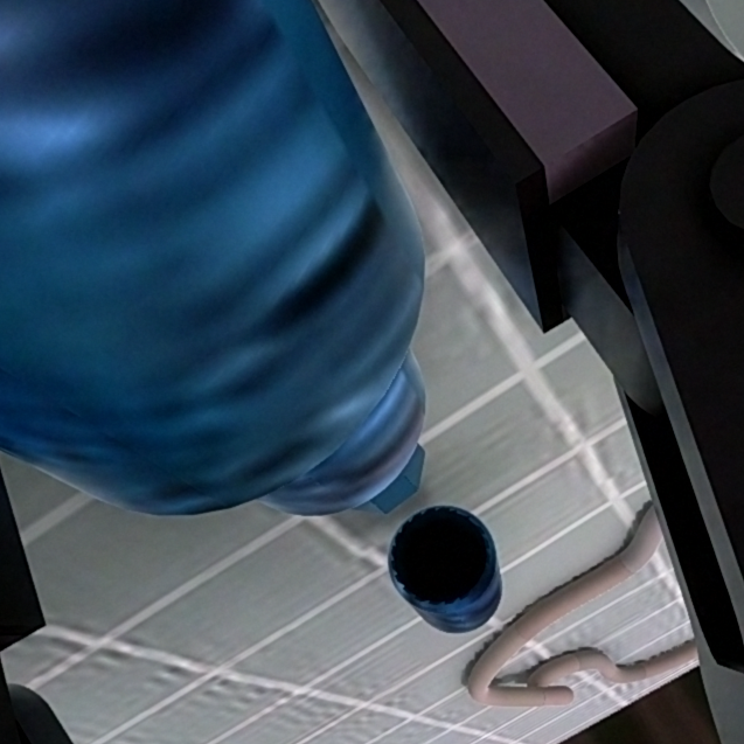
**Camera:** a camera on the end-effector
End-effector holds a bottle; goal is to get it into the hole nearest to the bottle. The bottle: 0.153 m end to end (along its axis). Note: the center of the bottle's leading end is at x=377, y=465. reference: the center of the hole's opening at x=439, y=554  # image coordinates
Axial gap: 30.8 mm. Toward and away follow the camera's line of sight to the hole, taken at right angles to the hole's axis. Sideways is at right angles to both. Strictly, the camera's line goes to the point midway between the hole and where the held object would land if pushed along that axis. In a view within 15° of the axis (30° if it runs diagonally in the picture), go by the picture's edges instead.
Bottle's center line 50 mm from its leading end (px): x=219, y=304
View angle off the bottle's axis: 25.2 degrees
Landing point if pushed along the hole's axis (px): x=418, y=540

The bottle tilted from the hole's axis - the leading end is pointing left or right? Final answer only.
Right

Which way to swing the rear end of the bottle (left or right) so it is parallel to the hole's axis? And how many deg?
Right, 6.6 degrees

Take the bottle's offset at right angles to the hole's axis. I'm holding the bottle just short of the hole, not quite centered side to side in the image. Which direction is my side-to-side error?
Leftward.

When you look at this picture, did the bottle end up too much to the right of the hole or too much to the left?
left

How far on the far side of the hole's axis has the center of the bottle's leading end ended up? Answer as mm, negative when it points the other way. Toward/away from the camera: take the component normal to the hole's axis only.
4.2

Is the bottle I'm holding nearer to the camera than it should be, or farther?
It's farther than it should be.

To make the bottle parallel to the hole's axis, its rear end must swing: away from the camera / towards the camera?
Away

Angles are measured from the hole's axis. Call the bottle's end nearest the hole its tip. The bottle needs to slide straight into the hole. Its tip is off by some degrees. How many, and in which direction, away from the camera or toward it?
4.2 degrees, away from the camera.
